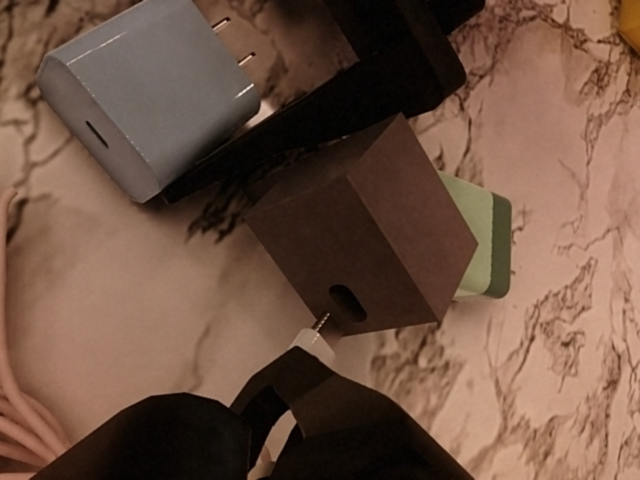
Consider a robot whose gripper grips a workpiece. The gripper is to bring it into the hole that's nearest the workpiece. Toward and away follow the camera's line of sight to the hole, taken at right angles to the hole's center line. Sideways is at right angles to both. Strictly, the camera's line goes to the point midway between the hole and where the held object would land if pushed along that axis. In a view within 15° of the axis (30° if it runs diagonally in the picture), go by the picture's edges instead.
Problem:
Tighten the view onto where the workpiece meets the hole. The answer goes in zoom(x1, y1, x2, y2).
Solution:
zoom(280, 260, 390, 370)
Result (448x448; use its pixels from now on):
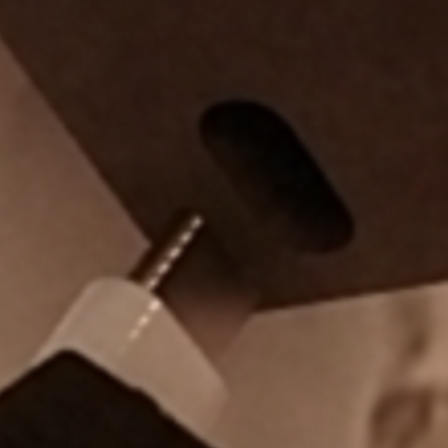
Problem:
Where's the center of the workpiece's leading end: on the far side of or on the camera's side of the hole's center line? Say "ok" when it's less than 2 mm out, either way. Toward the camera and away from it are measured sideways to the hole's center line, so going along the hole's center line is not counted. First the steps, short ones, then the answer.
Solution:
Leading end at (218, 256), hole at (276, 178)
Gap along the axis ≈ 1.4 mm
Pushed straight in, it lands at (228, 240)
Its miss has a component of 78.2 px away from the camera
Scale that way ≈ 10.28 px/mm
Offset = 78.2 / 10.28 = 7.6 mm
Final answer: far side
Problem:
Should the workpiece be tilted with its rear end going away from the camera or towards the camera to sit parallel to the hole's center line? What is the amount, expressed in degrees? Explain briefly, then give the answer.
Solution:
If it were straight, the workpiece would be seen about 53° from end-on
It's seen about 58° from end-on
Its rear end leans 58 - 53 = 5° away from the camera, so its leading end points towards the camera
Final answer: towards, 5 degrees
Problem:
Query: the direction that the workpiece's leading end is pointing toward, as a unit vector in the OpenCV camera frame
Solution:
[0.50, -0.62, 0.61]
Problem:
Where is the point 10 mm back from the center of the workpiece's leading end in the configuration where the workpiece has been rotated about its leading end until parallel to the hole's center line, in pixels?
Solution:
(141, 370)
